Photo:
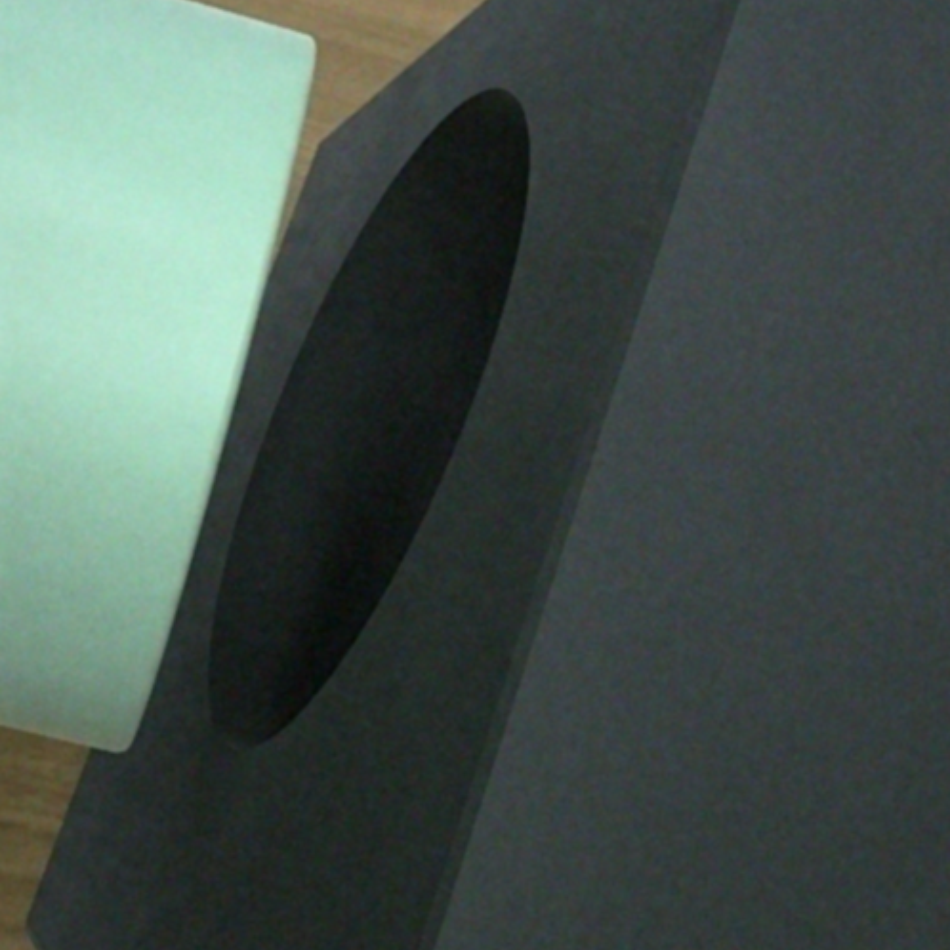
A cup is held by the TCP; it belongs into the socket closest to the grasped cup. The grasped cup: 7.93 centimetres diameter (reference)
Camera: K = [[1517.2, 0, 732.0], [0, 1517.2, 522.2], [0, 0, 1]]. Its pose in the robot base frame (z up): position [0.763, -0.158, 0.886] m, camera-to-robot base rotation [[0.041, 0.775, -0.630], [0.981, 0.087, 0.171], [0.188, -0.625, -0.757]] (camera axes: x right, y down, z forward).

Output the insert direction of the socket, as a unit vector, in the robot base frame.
[0.00, 0.91, -0.42]
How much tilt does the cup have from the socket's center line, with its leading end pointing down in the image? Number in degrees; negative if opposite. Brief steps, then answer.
Leading end at (219, 393)
20 mm back along its center line: (21, 341)
If it were straight, that would be at (28, 318)
The difference has a component of 24.3 px down in the image
At about 9.75 px/mm, that's 24.3 / 9.75 = 2.5 mm
Its back end leans asin(2.5 / 20) = 7° that way, so its leading end points up in the image
Answer: -7
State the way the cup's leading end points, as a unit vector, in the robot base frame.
[-0.01, 0.97, -0.26]
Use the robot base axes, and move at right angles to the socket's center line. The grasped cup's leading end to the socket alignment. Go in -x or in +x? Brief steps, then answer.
Move down in the image ≈ -4.0 mm, along [0.73, -0.29, -0.62]
Move away from the camera ≈ 5.1 mm, along [-0.69, -0.31, -0.66]
x: -4.0 × 0.73 + 5.1 × -0.69 = -6.4 mm
Answer: -x
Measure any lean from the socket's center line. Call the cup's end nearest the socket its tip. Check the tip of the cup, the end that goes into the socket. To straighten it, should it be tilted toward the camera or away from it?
Away from it
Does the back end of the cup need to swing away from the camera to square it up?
No
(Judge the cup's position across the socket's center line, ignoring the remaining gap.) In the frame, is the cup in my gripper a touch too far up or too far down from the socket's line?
down
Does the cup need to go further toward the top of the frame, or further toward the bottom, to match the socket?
Further toward the top
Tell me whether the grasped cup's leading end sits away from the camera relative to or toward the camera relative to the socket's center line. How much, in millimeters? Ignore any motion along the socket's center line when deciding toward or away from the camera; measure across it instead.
Toward, 5.1 mm
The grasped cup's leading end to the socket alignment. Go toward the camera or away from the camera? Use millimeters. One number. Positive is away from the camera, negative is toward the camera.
5.1
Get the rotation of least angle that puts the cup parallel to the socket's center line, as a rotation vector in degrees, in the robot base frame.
[-10, 0, 0]
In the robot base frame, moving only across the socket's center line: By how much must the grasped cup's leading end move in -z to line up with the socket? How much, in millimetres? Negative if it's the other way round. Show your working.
Move down in the image ≈ -4.0 mm, along [0.73, -0.29, -0.62]
Move away from the camera ≈ 5.1 mm, along [-0.69, -0.31, -0.66]
z: -4.0 × -0.62 + 5.1 × -0.66 = -0.9 mm
Answer: 0.9
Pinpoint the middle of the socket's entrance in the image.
(352, 408)
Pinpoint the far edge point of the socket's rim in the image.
(284, 384)
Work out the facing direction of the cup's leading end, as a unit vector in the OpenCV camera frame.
[0.90, 0.24, 0.36]
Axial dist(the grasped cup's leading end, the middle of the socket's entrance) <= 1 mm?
No
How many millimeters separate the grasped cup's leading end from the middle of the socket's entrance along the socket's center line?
15.2 mm
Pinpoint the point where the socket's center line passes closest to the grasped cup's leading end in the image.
(225, 357)
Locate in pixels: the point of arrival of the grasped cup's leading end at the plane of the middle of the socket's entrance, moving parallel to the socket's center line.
(349, 445)
